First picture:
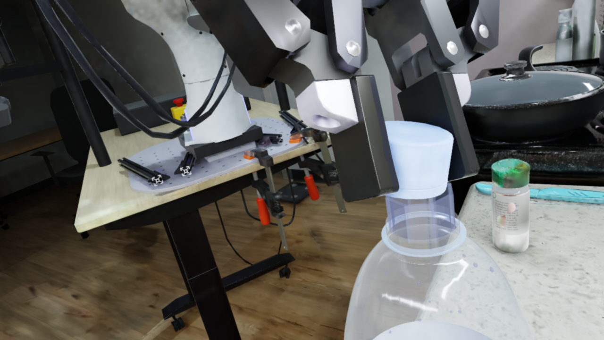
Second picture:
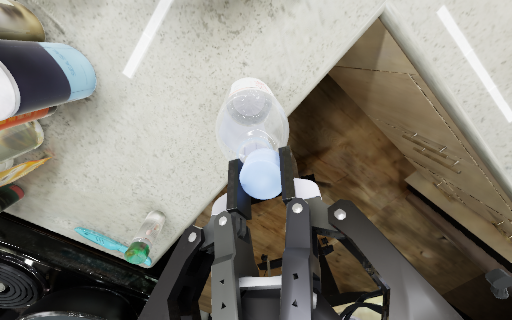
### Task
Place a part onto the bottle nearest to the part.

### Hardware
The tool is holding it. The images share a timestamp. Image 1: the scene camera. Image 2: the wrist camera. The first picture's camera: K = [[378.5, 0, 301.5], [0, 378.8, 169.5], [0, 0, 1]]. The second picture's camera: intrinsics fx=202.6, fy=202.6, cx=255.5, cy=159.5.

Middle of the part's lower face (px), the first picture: (401, 181)
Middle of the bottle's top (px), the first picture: (418, 190)
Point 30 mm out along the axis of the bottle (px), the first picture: (410, 110)
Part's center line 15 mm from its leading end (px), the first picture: (406, 140)
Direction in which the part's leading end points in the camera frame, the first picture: [-0.02, 0.93, 0.36]
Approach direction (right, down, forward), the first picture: [0.20, 0.92, 0.35]
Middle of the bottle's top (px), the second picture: (256, 165)
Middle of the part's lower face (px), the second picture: (265, 167)
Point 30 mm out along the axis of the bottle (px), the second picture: (258, 188)
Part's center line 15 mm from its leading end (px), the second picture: (262, 178)
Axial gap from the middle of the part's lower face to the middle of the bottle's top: 5.7 mm
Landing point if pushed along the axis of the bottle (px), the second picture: (264, 164)
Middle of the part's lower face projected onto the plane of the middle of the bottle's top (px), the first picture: (403, 195)
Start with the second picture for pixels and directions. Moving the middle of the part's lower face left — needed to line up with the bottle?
Yes
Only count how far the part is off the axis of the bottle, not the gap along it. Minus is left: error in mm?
6.2 mm
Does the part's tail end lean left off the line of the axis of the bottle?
Yes
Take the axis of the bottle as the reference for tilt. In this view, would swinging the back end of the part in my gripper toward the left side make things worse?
Yes
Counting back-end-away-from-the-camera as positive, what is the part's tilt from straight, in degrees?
-4 degrees
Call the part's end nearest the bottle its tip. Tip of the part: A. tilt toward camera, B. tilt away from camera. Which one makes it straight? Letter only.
A
